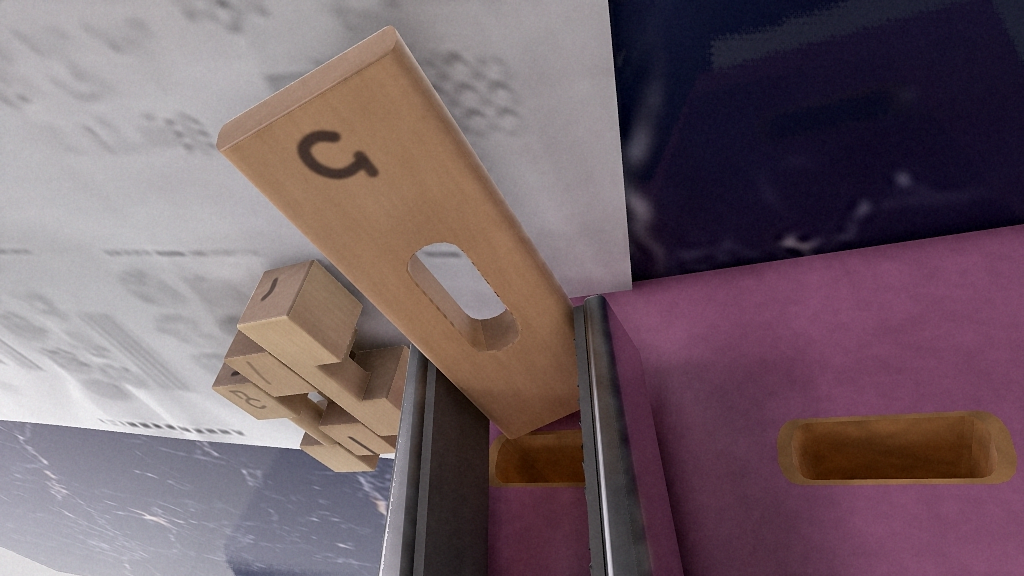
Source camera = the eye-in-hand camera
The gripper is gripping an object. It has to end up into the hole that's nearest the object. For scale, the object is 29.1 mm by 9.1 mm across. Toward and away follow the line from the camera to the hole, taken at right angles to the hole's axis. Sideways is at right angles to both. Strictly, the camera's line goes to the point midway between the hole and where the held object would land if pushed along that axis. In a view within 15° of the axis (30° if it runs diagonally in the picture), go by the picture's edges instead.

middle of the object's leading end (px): (559, 401)
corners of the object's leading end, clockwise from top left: (499, 411), (611, 359), (623, 391), (506, 443)
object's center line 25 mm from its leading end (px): (512, 343)
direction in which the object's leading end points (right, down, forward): [0.43, 0.59, 0.69]
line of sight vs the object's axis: 36°
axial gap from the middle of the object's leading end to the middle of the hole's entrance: 2.1 mm
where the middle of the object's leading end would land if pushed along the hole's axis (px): (562, 406)
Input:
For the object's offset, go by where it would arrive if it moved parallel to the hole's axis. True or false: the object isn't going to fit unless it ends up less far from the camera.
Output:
True
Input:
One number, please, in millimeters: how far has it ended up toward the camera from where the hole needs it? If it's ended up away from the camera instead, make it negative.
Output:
-9.9 mm
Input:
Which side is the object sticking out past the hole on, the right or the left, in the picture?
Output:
right
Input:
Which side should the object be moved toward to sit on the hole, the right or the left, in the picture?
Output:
left
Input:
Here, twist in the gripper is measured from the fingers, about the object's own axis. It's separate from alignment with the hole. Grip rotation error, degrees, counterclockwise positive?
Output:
+15°
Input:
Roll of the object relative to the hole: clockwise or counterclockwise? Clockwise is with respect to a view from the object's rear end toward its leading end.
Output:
counterclockwise
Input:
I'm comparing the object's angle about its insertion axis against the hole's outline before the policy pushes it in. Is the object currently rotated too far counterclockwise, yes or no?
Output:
Yes.
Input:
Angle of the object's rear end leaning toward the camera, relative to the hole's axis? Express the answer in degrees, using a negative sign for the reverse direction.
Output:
1
